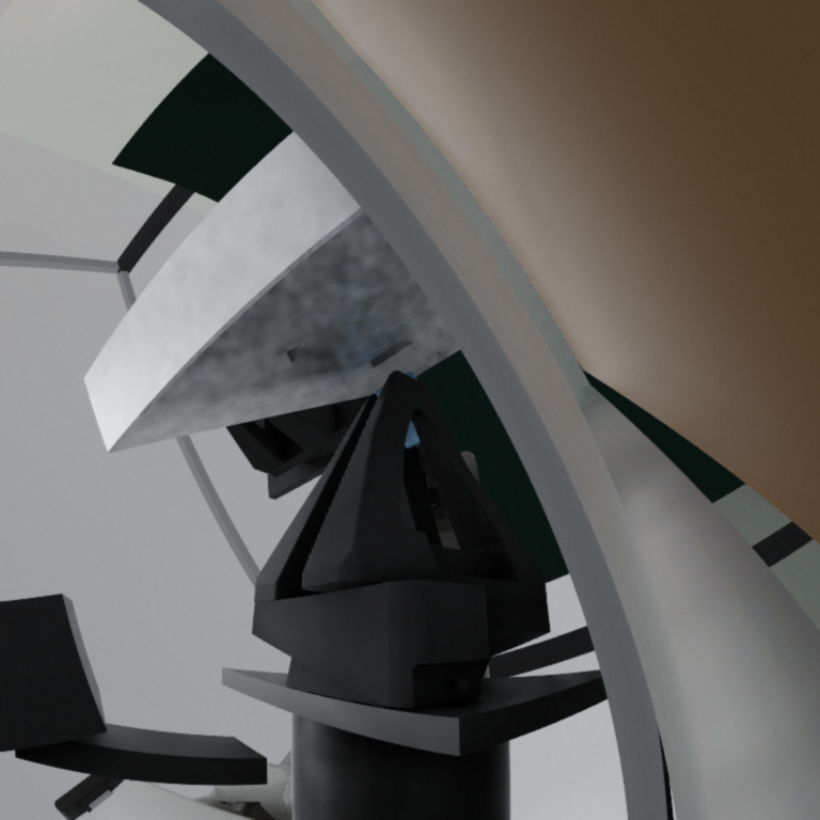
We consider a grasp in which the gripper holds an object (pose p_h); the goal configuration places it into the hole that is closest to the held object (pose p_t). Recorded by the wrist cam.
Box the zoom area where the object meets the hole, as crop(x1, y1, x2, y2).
crop(320, 320, 440, 440)
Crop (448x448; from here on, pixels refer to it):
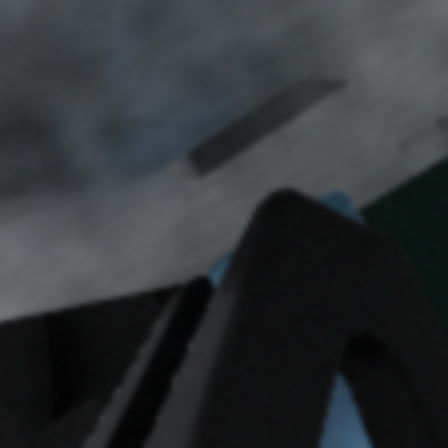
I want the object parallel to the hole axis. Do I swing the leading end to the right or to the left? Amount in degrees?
0°
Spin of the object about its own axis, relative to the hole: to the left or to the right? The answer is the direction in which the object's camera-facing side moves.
left
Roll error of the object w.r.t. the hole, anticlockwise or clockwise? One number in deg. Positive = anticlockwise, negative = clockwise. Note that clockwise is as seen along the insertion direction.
27
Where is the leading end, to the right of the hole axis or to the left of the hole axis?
left
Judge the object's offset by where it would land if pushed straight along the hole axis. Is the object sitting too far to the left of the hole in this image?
Yes
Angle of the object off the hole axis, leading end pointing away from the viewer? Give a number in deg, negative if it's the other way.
1
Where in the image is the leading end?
(269, 227)
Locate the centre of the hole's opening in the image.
(248, 131)
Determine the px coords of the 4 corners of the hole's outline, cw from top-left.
(142, 182), (302, 77), (350, 81), (200, 178)
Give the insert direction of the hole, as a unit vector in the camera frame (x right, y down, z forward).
[-0.48, -0.88, 0.06]
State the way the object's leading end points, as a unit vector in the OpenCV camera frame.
[-0.48, -0.87, 0.08]
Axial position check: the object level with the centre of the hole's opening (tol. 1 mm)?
no
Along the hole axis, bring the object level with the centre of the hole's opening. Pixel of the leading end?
(224, 145)
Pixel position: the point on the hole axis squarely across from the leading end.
(293, 213)
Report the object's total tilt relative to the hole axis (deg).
1
